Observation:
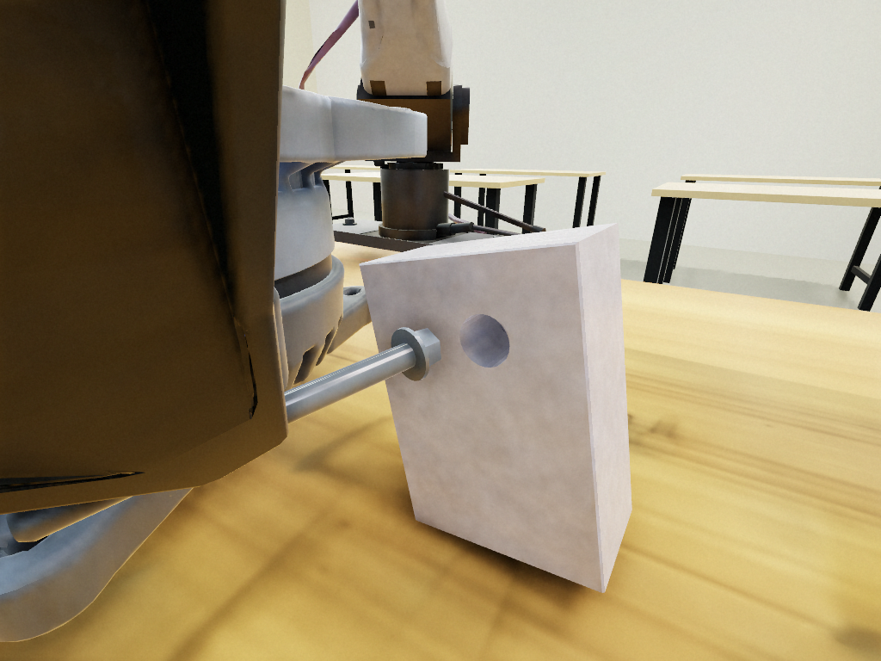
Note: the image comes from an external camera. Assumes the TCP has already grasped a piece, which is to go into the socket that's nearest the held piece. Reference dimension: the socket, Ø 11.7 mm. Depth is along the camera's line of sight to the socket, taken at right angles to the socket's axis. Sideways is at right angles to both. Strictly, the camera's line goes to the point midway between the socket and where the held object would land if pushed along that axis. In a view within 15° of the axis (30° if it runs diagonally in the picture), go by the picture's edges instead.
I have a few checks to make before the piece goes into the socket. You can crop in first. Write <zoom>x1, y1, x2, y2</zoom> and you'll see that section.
<zoom>250, 170, 590, 510</zoom>
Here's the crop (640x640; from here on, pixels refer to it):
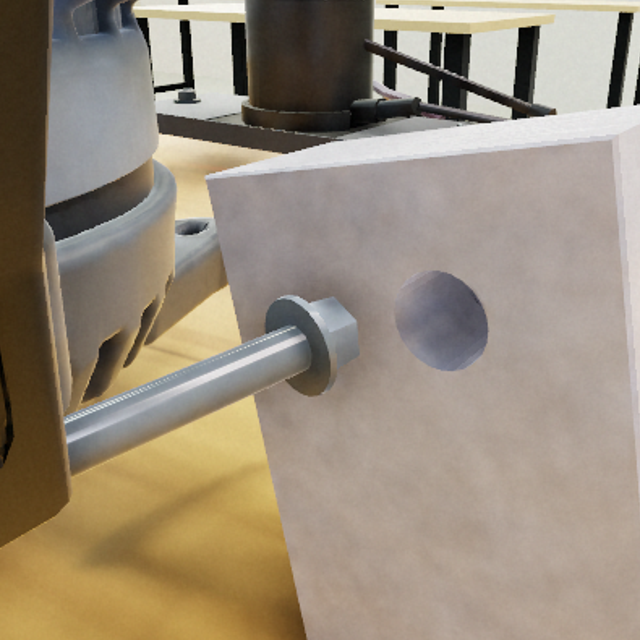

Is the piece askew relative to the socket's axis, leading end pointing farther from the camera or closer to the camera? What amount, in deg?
Closer, 10.9 degrees

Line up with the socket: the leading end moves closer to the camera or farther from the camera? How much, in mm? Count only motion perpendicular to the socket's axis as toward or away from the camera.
Closer, 4.4 mm

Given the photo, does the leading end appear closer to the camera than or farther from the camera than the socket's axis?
Farther

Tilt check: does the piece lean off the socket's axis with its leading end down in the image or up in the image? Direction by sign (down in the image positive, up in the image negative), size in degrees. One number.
6.0

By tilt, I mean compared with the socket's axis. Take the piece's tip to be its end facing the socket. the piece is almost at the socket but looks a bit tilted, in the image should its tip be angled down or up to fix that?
its tip should be angled up.
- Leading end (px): (341, 328)
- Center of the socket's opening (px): (439, 321)
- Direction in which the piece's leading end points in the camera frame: [0.73, -0.30, 0.62]
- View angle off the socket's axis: 36.2 degrees
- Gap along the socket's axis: 9.4 mm
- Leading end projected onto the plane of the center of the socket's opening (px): (389, 300)
